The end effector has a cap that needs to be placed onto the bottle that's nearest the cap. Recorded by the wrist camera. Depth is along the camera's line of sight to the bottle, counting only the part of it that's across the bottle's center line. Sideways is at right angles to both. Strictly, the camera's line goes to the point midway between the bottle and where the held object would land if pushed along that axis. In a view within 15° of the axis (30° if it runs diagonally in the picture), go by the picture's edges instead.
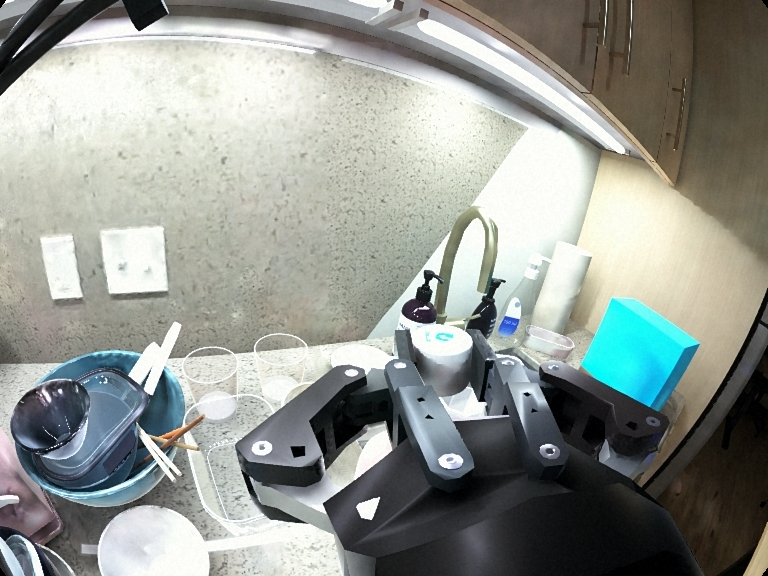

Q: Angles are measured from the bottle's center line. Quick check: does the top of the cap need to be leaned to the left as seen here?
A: No.
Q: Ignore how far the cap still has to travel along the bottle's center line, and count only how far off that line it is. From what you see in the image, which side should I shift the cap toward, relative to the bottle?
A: The right
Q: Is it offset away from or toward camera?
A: Toward
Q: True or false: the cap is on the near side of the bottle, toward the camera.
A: True
